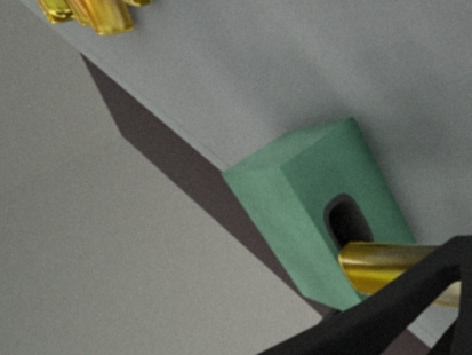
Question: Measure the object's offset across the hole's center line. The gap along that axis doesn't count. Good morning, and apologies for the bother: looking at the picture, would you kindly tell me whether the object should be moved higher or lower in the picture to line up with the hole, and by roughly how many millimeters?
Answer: Higher, by 14 mm

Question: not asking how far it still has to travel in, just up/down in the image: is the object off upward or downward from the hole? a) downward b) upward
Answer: a

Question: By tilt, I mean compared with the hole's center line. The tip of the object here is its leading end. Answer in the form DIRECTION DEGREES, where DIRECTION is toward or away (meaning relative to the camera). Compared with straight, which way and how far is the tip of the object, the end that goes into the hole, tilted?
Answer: toward 4

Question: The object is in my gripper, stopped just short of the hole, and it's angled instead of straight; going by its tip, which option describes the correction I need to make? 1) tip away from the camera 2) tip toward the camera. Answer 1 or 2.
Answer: 1

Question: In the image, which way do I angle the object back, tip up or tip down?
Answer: Tip up

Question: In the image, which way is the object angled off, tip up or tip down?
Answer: Tip down

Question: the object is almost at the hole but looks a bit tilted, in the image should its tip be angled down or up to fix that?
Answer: its tip should be angled up.
